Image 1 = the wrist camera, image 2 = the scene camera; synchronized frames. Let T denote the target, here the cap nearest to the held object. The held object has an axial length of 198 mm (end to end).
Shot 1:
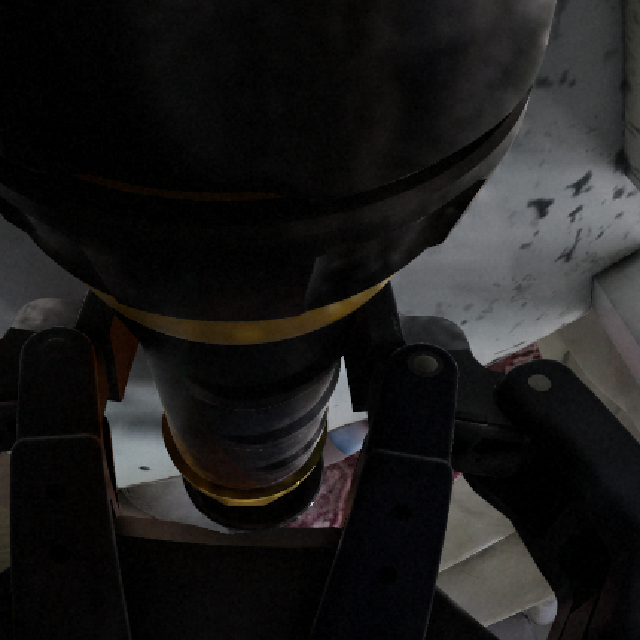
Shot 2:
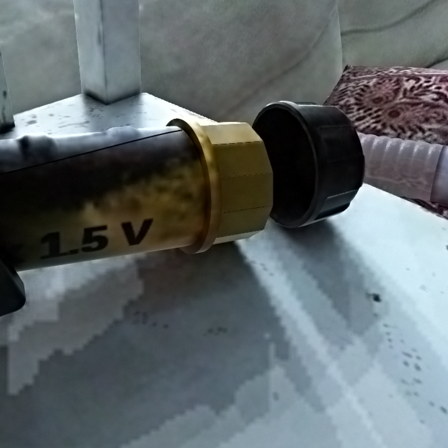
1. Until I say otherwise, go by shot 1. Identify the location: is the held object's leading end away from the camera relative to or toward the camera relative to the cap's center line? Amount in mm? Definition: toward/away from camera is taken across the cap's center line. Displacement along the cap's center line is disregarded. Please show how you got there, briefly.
Shot 1: leading end at (245, 444), cap at (253, 464)
Shot 2: leading end at (240, 179), cap at (278, 165)
Let g be the gap along the axis, d the offset away from shot 1's camera, and s the offset to the right in shot 1
s ≈ -2.5 mm
In shot 1 it looks 7.4 mm out along the axis: 0.29 g + 0.96 d + 0.02 s = 7.4
In shot 2 it looks 15.6 mm out along the axis: 0.84 g + 0.36 d + 0.41 s = 15.6
Solving: g = 18.9 mm, d = 2.0 mm
=> Away, 2.0 mm
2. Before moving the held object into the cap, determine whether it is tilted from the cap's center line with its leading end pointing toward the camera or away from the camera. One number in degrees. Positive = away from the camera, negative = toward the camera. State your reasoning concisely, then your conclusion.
If it were straight, the held object would be seen about 19° from end-on
It's seen about 16° from end-on
Its tail end leans 19 - 16 = 3° toward the camera, so its leading end points away from the camera
=> 3
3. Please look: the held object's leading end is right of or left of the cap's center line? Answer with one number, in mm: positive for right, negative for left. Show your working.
Leading end at (245, 444), cap at (253, 464)
Gap along the axis ≈ 19.0 mm
Pushed straight in, it lands at (246, 460)
Its miss has a component of 6.9 px left
Scale that way ≈ 2.76 px/mm
Offset = 6.9 / 2.76 = 2.5 mm
=> -2.5
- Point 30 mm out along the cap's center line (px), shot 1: (253, 439)
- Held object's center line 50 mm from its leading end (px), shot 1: (243, 395)
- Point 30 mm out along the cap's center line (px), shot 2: (213, 175)
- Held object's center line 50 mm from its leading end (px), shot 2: (116, 194)
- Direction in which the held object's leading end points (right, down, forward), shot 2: [0.90, -0.10, 0.43]
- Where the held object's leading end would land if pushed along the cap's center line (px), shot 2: (280, 172)
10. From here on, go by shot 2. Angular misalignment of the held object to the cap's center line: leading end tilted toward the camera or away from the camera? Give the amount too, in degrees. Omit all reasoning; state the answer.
Away, 2 degrees
